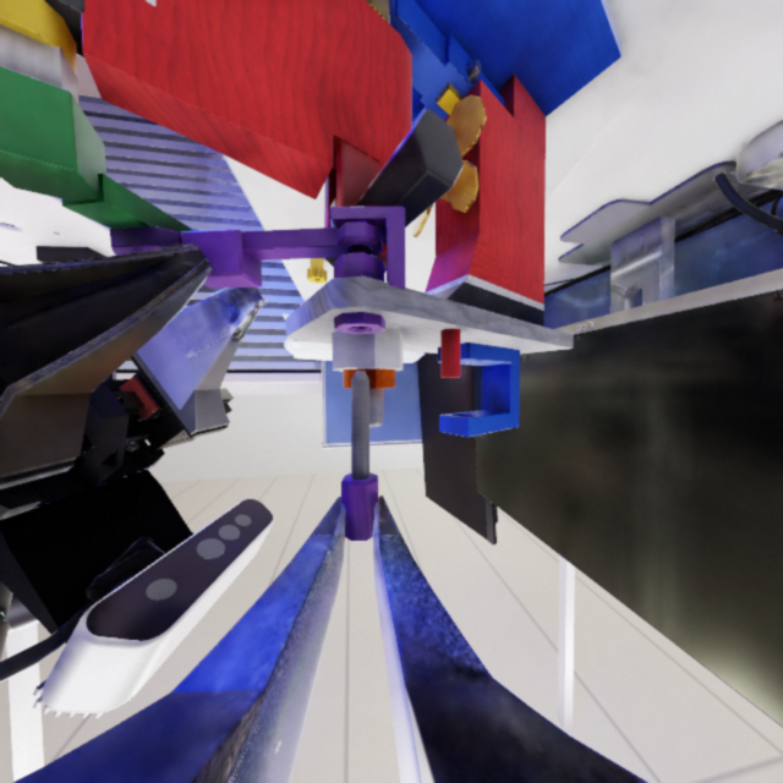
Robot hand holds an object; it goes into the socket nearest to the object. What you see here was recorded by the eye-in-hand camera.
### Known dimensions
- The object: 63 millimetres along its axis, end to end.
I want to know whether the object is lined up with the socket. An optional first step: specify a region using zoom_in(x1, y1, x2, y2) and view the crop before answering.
zoom_in(320, 290, 470, 440)
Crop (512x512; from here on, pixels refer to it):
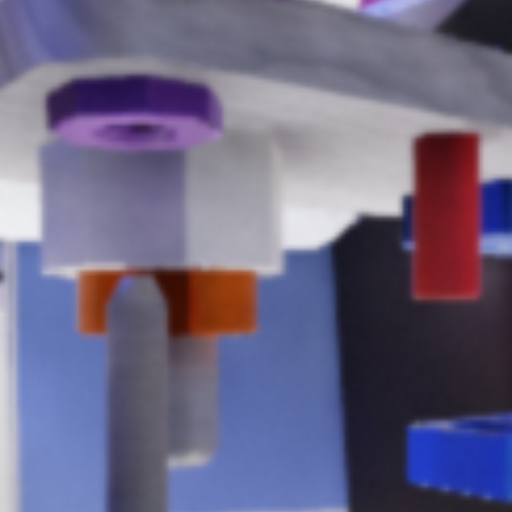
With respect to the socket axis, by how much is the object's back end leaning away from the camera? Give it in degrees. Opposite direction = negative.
-1
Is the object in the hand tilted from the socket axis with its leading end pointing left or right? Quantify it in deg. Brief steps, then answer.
Leading end at (136, 277)
20 mm back along its center line: (136, 450)
If it were straight, that would be at (138, 449)
The difference has a component of 1.9 px left
At about 8.79 px/mm, that's 1.9 / 8.79 = 0.2 mm
Its back end leans asin(0.2 / 20) = 1° that way, so its leading end points right
Answer: 1° right
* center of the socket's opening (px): (136, 134)
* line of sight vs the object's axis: 86°
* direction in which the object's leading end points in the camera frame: [0.00, -1.00, 0.00]
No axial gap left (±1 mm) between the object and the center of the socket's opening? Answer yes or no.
no
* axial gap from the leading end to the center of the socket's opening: 15.9 mm
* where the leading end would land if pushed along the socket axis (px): (135, 138)
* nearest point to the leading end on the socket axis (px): (137, 276)
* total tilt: 2°
